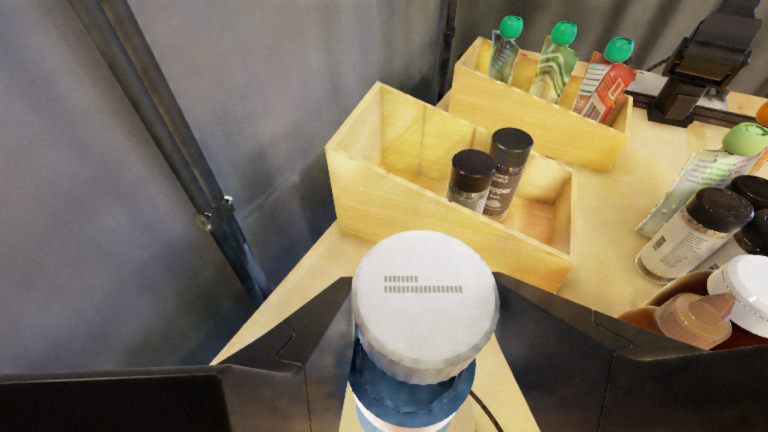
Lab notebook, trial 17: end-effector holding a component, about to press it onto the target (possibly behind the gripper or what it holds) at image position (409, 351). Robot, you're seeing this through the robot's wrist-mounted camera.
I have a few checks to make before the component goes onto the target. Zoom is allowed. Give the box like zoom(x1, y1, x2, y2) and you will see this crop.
zoom(270, 152, 550, 432)
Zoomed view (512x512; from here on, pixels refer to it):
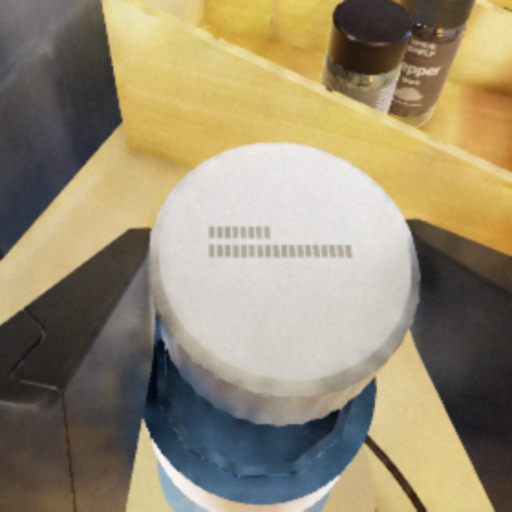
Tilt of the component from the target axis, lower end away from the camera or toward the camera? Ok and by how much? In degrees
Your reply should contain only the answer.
away, 5°
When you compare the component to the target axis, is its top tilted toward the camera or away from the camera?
toward
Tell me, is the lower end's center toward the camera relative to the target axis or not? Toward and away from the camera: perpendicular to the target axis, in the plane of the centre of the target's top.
no
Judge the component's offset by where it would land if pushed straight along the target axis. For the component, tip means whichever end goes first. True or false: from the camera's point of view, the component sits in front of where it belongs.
False
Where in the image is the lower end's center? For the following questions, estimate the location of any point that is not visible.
(271, 301)
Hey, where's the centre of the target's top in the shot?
(255, 363)
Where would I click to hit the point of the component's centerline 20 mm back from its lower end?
(282, 254)
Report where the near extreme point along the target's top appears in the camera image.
(239, 475)
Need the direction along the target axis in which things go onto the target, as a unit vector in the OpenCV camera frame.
[0.01, 0.66, 0.75]
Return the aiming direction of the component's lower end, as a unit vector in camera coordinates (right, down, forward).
[0.00, 0.60, 0.80]
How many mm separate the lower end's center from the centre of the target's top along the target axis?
4.6 mm
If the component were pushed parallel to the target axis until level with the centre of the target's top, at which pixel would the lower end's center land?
(270, 312)
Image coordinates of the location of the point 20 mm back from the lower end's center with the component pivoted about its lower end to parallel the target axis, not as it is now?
(280, 244)
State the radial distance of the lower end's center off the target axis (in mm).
9.8 mm
